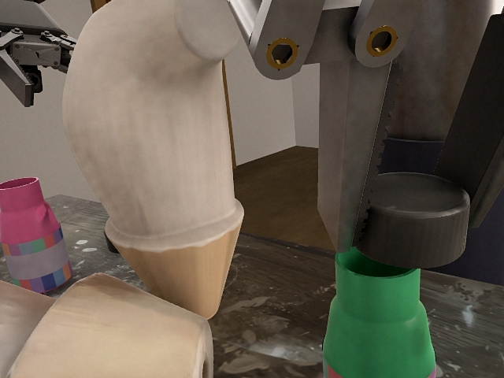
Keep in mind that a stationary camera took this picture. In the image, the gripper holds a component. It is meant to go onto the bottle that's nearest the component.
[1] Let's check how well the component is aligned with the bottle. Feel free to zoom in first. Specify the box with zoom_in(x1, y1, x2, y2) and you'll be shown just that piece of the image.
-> zoom_in(264, 120, 504, 360)
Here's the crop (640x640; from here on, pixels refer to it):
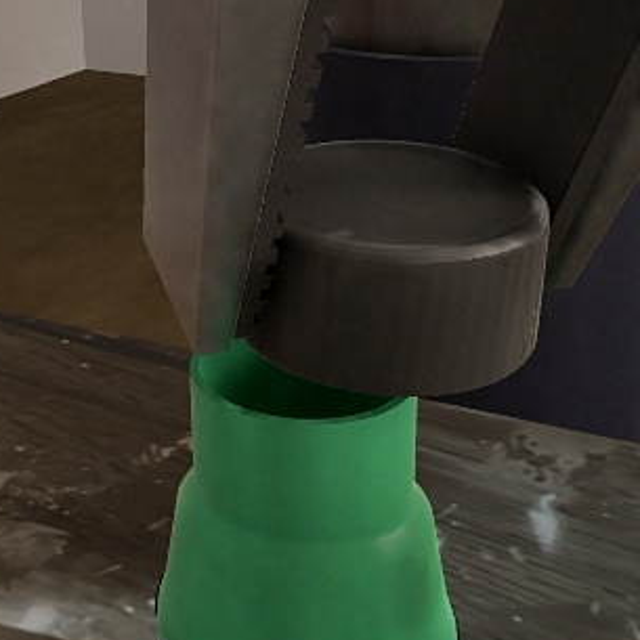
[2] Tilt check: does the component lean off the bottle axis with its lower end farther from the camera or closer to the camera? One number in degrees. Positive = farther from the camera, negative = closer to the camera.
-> 4
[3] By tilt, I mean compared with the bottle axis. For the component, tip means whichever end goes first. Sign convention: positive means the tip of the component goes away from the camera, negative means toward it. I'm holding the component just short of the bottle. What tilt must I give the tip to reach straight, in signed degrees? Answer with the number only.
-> -4
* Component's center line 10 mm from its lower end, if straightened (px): [378, 242]
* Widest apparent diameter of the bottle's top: 227 px
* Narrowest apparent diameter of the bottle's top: 103 px
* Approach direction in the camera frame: [0.10, 0.95, 0.31]
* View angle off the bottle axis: 62°
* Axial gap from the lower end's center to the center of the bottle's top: 7.2 mm
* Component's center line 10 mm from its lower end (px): [381, 245]
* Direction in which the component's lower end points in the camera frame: [0.08, 0.92, 0.38]
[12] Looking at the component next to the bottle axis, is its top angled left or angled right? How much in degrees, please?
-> 2° right
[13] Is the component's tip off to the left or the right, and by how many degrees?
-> The left, 2°
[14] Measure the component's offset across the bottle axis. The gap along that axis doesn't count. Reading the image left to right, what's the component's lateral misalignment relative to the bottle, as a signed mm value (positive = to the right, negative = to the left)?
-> +9.1 mm
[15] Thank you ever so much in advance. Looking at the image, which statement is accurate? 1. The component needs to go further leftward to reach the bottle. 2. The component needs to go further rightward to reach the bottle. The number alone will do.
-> 1
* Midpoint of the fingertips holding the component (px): [353, 252]
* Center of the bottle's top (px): [300, 367]
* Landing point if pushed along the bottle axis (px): [375, 369]
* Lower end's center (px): [376, 317]
